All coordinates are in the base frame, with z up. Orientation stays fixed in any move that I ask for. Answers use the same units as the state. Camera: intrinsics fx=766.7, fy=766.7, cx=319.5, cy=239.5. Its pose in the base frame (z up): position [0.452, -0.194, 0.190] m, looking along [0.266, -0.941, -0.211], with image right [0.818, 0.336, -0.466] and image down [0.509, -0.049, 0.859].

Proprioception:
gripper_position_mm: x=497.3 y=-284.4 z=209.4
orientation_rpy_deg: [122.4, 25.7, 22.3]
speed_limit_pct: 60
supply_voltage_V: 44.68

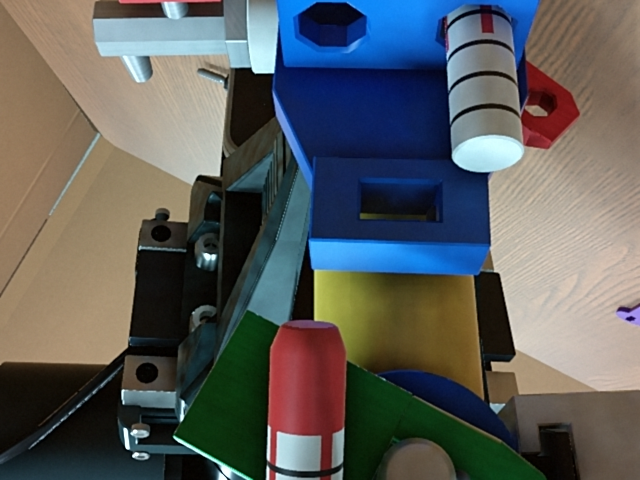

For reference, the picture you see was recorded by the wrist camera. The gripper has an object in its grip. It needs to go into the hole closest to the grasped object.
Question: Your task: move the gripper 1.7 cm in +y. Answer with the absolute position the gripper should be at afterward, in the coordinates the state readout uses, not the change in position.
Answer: x=497.3 y=-267.4 z=209.4

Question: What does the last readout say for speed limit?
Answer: 60%
